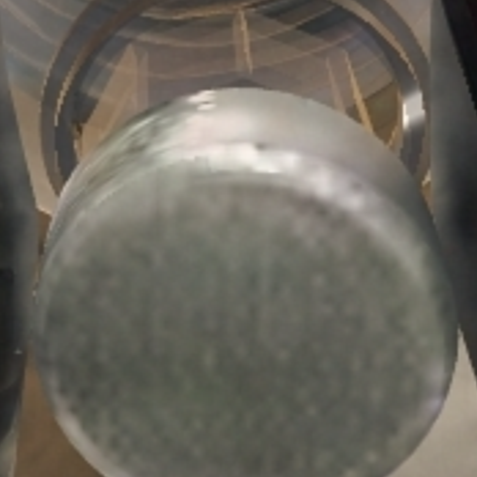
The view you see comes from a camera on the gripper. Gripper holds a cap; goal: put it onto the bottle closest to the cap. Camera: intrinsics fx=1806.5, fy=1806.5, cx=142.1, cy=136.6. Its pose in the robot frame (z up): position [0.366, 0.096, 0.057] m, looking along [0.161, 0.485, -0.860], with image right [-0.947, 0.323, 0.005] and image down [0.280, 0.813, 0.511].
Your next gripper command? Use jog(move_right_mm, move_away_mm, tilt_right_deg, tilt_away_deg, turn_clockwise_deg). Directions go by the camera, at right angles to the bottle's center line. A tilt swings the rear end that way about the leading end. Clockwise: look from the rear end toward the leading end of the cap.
jog(-0.1, -0.2, 0, 6, 0)
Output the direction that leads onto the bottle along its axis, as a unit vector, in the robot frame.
[0.00, 0.00, -1.00]
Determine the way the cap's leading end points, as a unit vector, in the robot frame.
[0.02, 0.11, -0.99]
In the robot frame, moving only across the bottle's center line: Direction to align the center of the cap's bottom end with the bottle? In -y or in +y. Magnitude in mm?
-y, 0.2 mm
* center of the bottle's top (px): (233, 195)
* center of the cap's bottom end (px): (242, 273)
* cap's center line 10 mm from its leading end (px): (248, 354)
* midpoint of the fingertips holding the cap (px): (227, 86)
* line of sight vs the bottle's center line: 33 degrees
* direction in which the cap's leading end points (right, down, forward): [0.01, -0.42, 0.91]
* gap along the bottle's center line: 9.0 mm
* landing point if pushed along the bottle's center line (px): (235, 197)
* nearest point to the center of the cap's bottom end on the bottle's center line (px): (240, 270)
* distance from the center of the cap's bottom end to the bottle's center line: 0.2 mm
